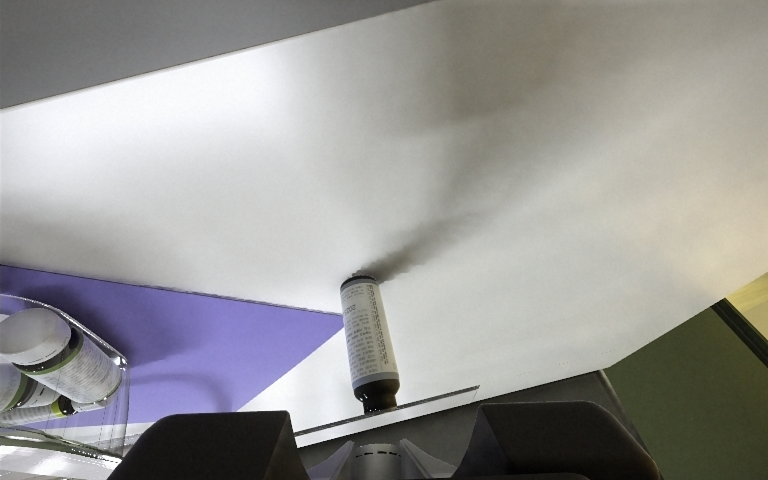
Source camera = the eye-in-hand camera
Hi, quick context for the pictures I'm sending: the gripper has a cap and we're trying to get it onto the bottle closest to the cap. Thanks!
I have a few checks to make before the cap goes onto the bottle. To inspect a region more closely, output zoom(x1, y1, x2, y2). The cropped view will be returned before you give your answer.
zoom(280, 350, 410, 480)
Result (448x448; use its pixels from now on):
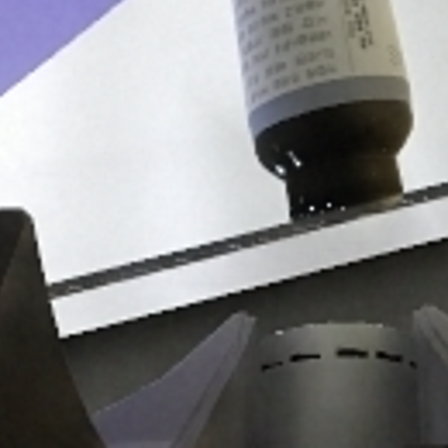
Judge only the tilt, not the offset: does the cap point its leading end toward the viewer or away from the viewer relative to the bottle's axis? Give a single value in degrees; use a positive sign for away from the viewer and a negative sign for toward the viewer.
10
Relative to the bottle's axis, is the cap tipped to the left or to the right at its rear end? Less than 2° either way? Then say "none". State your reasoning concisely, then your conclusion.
Leading end at (335,346)
10 mm back along its center line: (337,441)
If it were straight, that would be at (350,441)
The difference has a component of 13.1 px to the left
At about 8.17 px/mm, that's 13.1 / 8.17 = 1.6 mm
Its rear end leans asin(1.6 / 10) = 9° that way, so its leading end points to the right
Answer: left
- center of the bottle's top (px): (348,208)
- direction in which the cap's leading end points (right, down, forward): [-0.03, -0.67, 0.74]
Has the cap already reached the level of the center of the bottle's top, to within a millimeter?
no
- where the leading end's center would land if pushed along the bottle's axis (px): (315,217)
